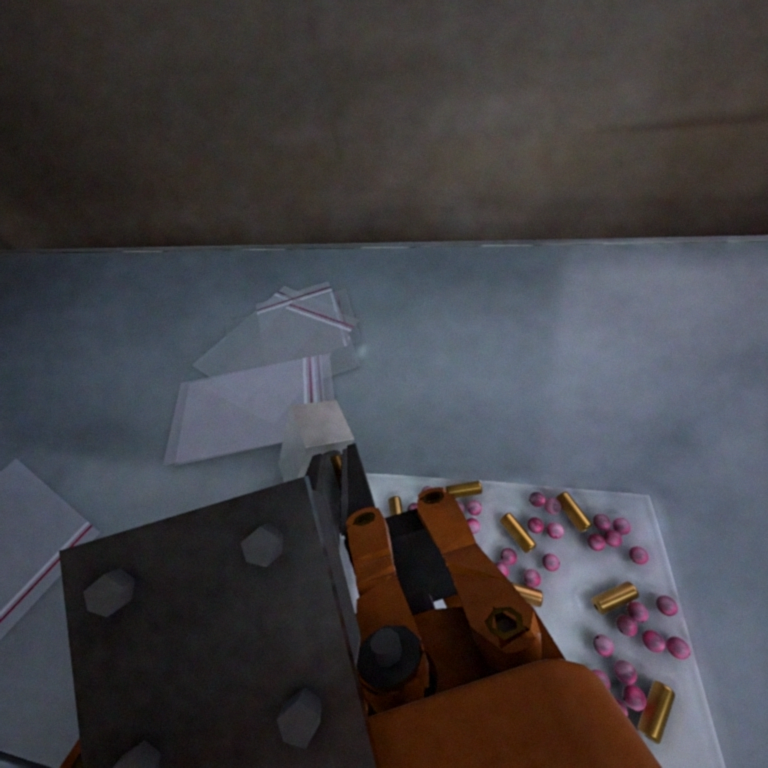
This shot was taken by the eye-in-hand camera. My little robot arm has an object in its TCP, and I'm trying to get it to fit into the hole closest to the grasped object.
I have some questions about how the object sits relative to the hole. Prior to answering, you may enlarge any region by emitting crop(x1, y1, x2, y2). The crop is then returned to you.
crop(280, 390, 380, 490)
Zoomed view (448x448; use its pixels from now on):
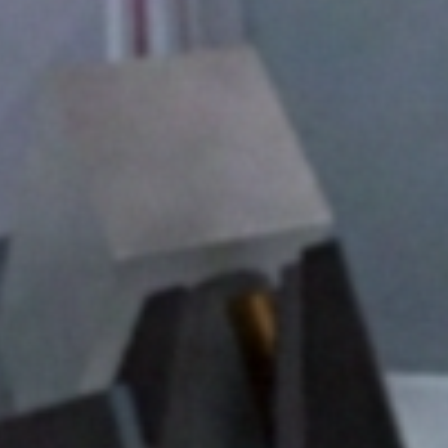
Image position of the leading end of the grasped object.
(243, 307)
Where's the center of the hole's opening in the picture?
(220, 304)
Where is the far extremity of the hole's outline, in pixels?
(231, 330)
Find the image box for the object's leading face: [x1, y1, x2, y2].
[211, 287, 275, 327]
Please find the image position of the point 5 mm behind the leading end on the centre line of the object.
(258, 346)
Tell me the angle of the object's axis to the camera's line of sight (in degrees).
61 deg
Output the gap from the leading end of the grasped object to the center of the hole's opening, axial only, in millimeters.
6.0 mm
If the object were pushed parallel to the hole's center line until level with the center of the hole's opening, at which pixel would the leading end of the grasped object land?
(225, 263)
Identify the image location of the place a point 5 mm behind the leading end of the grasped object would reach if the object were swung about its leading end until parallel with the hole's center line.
(258, 345)
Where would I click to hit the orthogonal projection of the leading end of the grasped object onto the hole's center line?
(237, 348)
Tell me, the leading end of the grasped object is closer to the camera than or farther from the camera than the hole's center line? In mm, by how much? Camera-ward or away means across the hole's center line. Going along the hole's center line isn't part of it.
closer, 8.0 mm
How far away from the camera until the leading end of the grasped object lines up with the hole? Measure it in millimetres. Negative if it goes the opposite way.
+8.0
